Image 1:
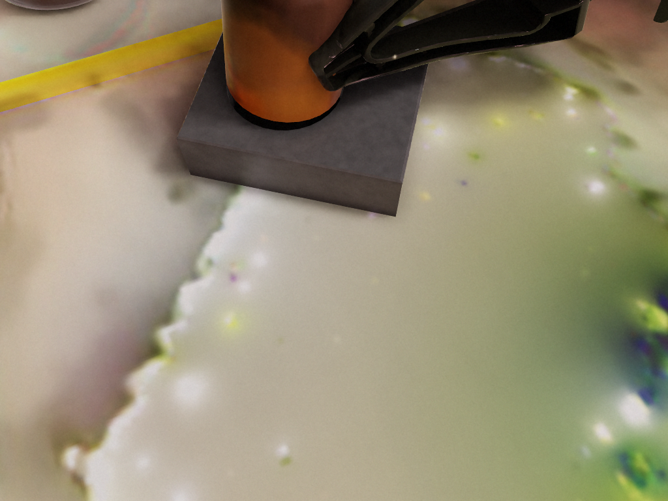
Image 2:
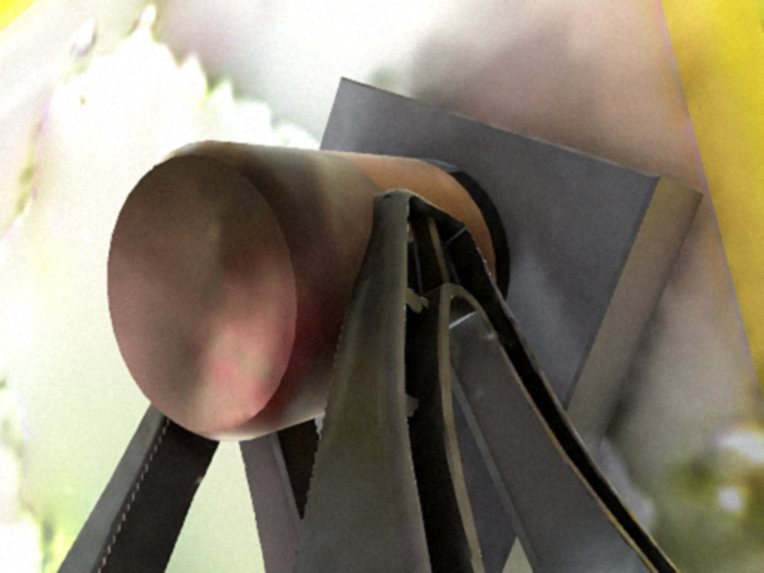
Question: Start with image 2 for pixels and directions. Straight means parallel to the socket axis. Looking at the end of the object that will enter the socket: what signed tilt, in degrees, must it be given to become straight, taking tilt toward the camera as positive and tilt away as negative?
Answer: 3°

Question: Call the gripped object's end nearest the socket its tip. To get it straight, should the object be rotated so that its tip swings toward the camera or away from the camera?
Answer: Toward the camera

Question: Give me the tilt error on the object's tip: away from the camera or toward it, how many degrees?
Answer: Away from the camera, 3°

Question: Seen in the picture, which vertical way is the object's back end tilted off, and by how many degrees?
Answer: Down, 6°

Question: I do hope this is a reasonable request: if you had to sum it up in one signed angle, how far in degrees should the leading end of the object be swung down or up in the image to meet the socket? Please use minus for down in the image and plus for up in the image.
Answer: -6°

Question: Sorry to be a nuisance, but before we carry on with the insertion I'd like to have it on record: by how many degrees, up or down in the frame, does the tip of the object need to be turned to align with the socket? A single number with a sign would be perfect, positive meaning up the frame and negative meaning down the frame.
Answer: -6°
